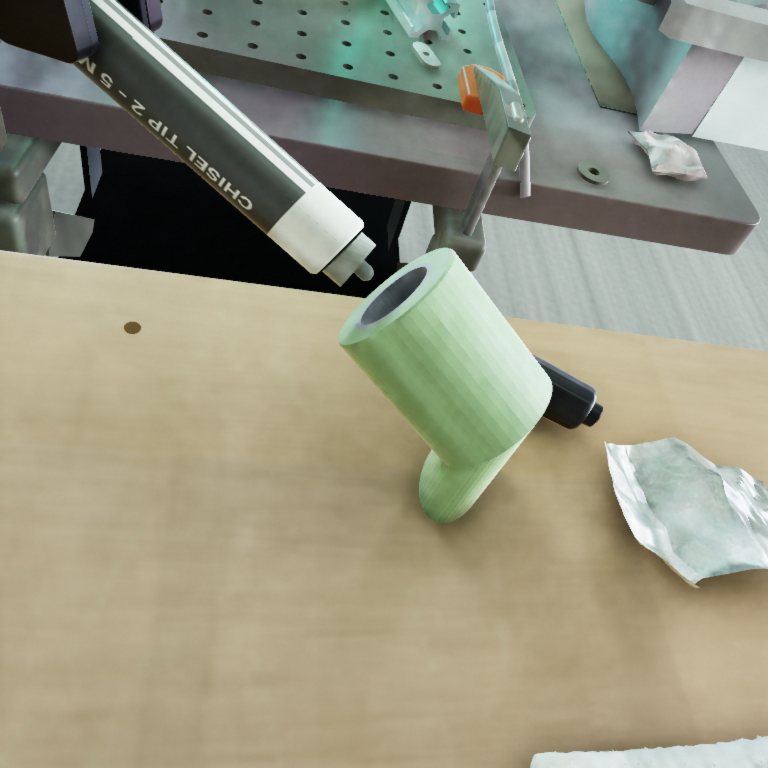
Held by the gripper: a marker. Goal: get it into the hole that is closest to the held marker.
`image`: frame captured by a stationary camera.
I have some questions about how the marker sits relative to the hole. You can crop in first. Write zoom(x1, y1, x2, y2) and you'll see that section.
zoom(90, 40, 470, 420)
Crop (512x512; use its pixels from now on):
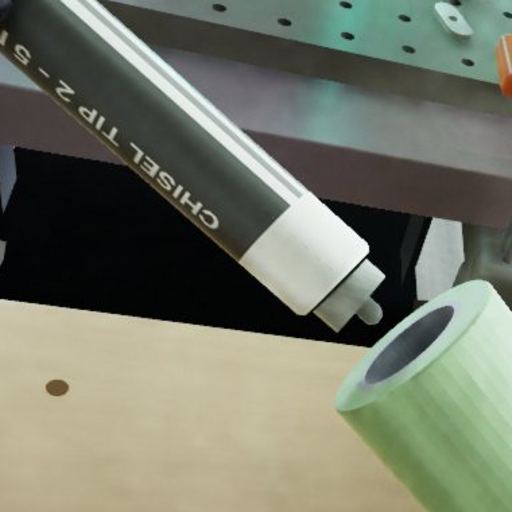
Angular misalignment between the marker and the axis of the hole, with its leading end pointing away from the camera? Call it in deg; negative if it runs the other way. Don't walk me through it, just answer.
-9.4
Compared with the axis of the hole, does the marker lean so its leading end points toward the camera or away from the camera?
toward
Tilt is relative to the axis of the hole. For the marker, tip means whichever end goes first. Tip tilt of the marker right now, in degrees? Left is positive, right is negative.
-8.5°
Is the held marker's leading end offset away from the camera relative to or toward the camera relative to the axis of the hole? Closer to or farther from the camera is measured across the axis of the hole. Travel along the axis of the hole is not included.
away
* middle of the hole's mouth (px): (409, 344)
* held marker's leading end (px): (379, 321)
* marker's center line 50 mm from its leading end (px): (155, 118)
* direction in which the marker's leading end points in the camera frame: [0.74, 0.65, 0.17]
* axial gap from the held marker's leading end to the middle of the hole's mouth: 0.56 cm
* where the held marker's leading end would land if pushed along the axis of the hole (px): (399, 345)
